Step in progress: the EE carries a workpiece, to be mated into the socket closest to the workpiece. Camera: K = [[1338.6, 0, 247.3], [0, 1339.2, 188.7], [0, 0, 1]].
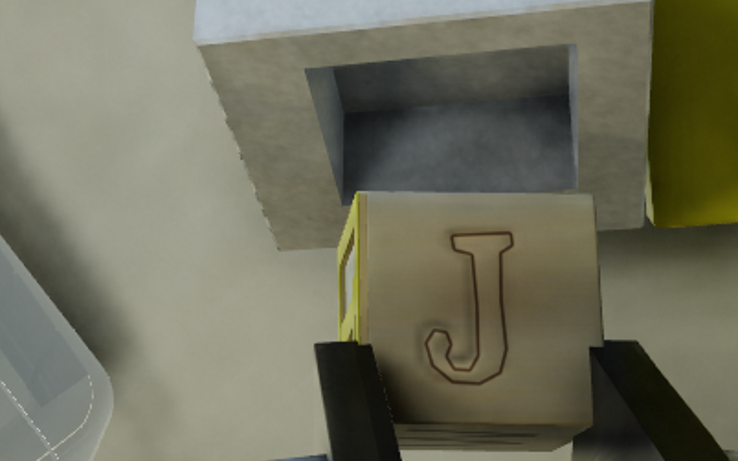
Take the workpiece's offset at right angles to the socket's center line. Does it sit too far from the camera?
Yes.

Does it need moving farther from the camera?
No.

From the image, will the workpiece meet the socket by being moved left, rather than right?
Yes

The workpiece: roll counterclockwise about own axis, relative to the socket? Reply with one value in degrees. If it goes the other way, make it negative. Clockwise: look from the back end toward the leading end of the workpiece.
-13

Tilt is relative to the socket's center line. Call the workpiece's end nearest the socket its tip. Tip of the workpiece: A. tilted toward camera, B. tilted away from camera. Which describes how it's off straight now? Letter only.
A

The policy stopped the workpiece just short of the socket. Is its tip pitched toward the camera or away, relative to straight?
Its tip is pitched toward the camera.

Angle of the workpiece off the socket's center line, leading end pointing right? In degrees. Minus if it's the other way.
0
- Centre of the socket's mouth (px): x=448, y=132
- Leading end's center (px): x=456, y=223
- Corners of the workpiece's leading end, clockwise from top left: x=353, y=190, x=595, y=192, x=545, y=251, x=337, y=249
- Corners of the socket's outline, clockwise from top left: x=300, y=68, x=576, y=42, x=580, y=189, x=342, y=206
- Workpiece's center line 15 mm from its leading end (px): x=460, y=331
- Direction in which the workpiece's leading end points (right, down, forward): [0.01, -0.95, 0.30]
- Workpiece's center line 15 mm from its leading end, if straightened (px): x=460, y=321
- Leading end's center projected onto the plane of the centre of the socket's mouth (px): x=453, y=144
